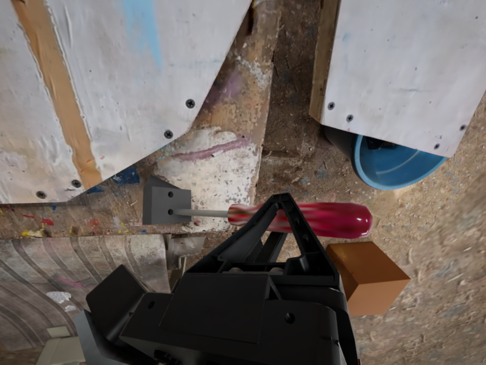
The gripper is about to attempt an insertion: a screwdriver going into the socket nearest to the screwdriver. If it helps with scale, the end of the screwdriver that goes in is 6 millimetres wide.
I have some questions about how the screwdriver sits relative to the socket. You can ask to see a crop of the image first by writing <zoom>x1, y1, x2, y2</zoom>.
<zoom>120, 150, 220, 250</zoom>
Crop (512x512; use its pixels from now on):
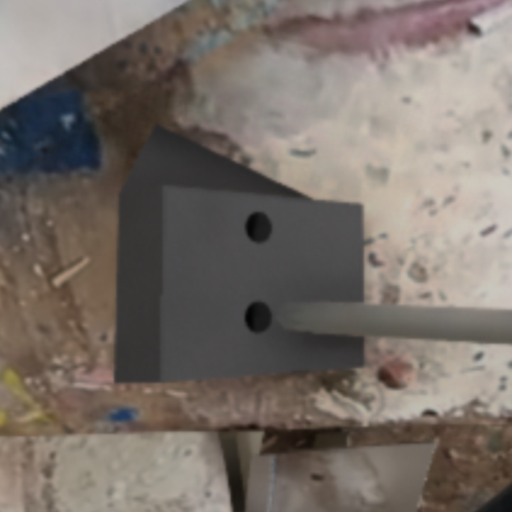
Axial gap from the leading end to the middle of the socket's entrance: 12 mm
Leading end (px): (279, 315)
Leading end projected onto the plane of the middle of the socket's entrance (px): (242, 318)
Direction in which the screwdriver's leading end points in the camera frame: [-0.84, 0.04, 0.55]
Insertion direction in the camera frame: [-0.83, 0.12, 0.54]
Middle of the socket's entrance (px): (258, 317)

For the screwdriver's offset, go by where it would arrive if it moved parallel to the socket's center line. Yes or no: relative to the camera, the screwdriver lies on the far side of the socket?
No

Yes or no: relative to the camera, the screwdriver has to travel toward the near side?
No
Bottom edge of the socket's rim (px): (258, 333)
